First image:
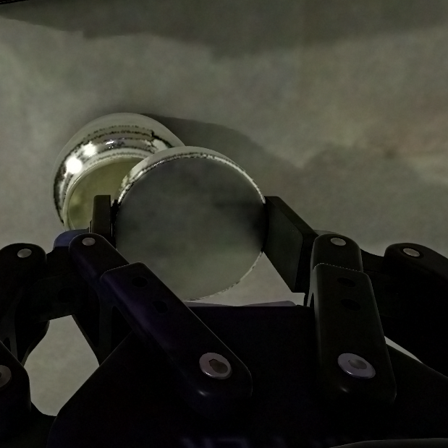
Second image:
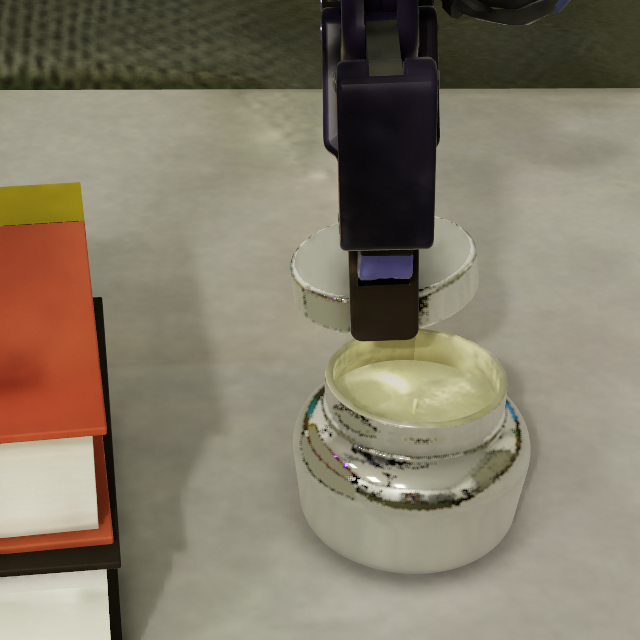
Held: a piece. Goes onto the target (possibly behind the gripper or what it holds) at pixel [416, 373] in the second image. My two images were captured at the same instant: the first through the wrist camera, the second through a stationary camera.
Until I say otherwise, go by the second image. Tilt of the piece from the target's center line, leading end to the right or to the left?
right

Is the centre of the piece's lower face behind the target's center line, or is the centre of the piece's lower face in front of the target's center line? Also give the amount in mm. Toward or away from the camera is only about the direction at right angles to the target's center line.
behind, 22.8 mm
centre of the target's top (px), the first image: (126, 216)
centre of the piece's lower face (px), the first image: (184, 219)
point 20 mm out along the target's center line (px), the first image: (127, 239)
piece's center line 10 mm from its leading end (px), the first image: (188, 228)
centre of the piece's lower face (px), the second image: (385, 287)
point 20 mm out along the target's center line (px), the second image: (420, 322)
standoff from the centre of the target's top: 19.6 mm
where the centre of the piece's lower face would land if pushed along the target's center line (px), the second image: (383, 336)
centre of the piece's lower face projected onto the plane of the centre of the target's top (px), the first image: (177, 198)

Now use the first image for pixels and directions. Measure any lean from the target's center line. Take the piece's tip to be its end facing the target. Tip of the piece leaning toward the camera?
No

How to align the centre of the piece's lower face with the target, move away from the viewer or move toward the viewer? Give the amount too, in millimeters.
away, 5.1 mm

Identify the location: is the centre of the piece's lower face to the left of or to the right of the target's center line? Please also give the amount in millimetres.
right, 25.4 mm

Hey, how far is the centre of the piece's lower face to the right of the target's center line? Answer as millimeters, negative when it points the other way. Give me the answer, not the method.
+25.4
